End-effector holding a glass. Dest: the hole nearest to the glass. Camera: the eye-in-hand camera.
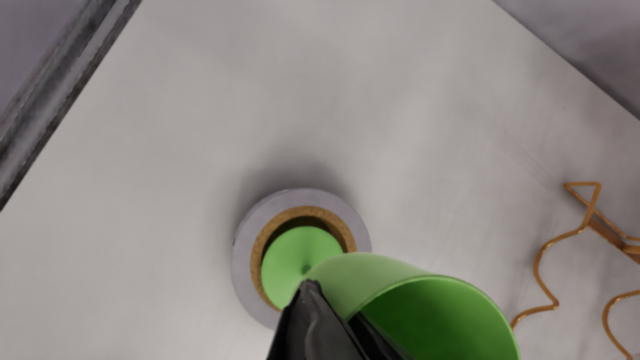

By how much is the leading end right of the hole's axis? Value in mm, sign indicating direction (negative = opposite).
-2.3
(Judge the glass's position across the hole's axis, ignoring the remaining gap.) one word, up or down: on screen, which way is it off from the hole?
down
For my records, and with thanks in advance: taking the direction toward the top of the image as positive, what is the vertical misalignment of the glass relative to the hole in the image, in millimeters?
-6.8 mm
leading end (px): (304, 269)
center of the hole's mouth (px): (306, 260)
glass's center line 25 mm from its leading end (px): (312, 277)
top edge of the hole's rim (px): (306, 215)
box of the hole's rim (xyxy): [260, 215, 348, 306]
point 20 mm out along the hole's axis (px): (311, 266)
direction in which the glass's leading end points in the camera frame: [-0.29, 0.04, 0.96]
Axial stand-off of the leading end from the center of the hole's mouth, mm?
Unclear from this far: about 0 to 19 mm. A closer look would help.
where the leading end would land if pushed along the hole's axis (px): (303, 268)
